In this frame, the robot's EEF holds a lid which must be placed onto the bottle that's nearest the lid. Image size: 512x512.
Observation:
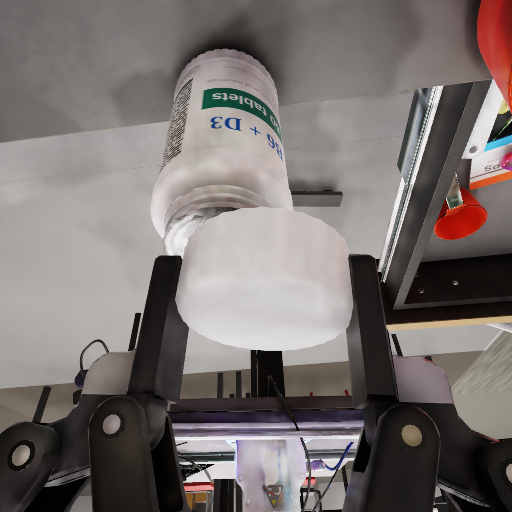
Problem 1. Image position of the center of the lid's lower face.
(266, 263)
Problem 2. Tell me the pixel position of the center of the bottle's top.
(222, 249)
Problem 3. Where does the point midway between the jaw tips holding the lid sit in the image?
(265, 260)
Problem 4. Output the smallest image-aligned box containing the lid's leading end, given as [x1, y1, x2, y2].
[184, 206, 350, 302]
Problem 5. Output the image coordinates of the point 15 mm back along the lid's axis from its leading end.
(264, 305)
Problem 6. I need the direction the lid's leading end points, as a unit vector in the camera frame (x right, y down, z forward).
[0.06, -0.81, 0.58]
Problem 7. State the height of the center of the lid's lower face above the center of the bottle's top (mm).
12 mm
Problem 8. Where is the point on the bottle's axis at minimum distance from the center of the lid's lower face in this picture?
(221, 277)
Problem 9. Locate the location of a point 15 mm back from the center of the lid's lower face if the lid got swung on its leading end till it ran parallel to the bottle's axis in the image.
(269, 304)
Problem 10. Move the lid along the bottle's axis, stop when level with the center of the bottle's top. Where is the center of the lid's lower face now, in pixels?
(265, 235)
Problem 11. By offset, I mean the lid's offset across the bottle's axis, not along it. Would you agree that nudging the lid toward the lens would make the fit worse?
Yes
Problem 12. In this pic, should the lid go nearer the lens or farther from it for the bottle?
Farther
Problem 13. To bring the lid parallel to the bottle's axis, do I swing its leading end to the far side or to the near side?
far side
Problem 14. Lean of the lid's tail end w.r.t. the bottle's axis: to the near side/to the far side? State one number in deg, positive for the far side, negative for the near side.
3.5
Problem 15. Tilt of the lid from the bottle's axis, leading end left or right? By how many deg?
right, 5.4°
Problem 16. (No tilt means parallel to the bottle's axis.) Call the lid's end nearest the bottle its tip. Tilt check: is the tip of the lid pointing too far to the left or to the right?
right
